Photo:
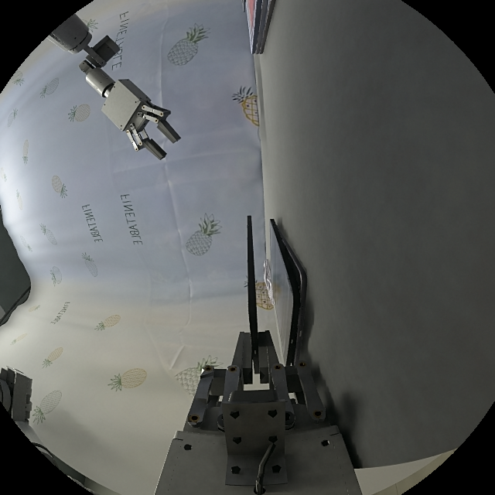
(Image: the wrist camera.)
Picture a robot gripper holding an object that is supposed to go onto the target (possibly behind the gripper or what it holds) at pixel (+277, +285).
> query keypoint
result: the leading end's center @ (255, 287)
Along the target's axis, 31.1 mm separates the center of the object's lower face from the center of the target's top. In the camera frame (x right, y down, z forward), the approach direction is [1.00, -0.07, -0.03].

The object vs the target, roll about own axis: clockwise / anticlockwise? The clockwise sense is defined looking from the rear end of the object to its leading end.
Clockwise

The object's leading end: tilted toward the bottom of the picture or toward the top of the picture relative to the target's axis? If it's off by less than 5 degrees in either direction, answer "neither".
neither

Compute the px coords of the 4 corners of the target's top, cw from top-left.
(269, 216), (294, 295), (285, 370), (270, 281)

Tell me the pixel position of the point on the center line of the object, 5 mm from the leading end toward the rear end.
(251, 287)

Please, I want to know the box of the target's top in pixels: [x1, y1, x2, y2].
[269, 216, 294, 370]

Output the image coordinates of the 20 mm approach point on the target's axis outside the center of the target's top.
(263, 286)

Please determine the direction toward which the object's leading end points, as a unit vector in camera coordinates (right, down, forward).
[1.00, -0.06, -0.03]

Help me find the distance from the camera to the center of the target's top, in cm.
28.3 cm

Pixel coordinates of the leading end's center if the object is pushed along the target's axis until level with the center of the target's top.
(279, 285)

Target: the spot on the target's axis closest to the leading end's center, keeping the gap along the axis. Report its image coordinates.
(255, 286)

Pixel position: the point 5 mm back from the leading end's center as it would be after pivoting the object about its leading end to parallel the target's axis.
(251, 287)
